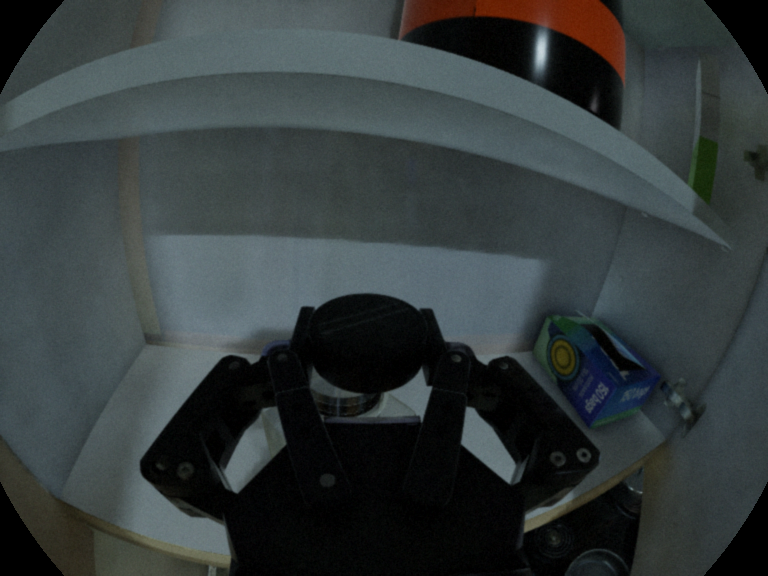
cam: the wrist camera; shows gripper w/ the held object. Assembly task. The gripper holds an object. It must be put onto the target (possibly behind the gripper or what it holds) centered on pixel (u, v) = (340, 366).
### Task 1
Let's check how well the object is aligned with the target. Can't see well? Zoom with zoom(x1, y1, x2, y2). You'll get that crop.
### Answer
zoom(260, 290, 530, 560)
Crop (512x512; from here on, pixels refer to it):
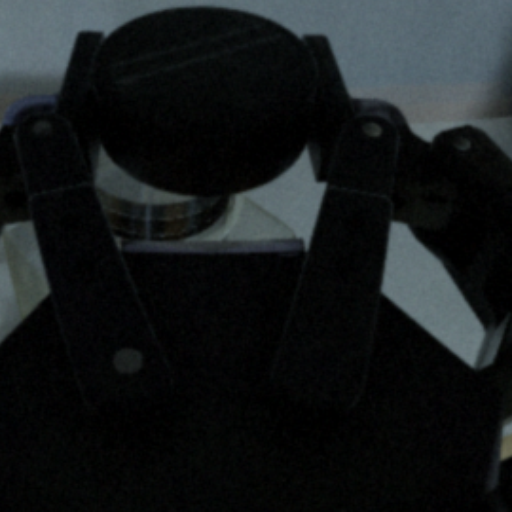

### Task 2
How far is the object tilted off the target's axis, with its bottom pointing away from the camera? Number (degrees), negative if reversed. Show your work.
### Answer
If it were straight, the object would be seen about 53° from end-on
It's seen about 50° from end-on
Its top leans 53 - 50 = 3° towards the camera, so its bottom points away from the camera
Answer: +3

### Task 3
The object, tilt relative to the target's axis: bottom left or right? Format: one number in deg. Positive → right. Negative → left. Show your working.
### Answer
Bottom at (203, 120)
10 mm back along its center line: (204, 89)
If it were straight, that would be at (207, 88)
The difference has a component of 3.3 px left
At about 4.01 px/mm, that's 3.3 / 4.01 = 0.8 mm
Its top leans asin(0.8 / 10) = 5° that way, so its bottom points right
Answer: +5

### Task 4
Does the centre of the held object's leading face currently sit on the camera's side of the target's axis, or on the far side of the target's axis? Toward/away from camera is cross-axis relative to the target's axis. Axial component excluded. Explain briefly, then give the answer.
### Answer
Bottom at (203, 120), target at (152, 145)
Gap along the axis ≈ 14.5 mm
Pushed straight on, it lands at (198, 161)
Its miss has a component of 11.3 px towards the camera
Scale that way ≈ 2.34 px/mm
Offset = 11.3 / 2.34 = 4.8 mm
Answer: Camera's side

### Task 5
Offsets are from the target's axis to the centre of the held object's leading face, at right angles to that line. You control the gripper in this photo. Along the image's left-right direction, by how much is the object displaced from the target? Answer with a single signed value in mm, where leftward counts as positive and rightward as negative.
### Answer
-12.9 mm

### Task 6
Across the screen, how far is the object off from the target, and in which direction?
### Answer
12.9 mm to the right
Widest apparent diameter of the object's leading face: 211 px
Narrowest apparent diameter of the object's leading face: 137 px
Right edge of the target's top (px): (239, 153)
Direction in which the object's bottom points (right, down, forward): [-0.05, 0.89, 0.46]
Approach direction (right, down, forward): [-0.13, 0.90, 0.41]
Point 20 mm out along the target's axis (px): (156, 87)
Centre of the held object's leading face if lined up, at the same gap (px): (155, 104)
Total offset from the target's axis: 13.7 mm
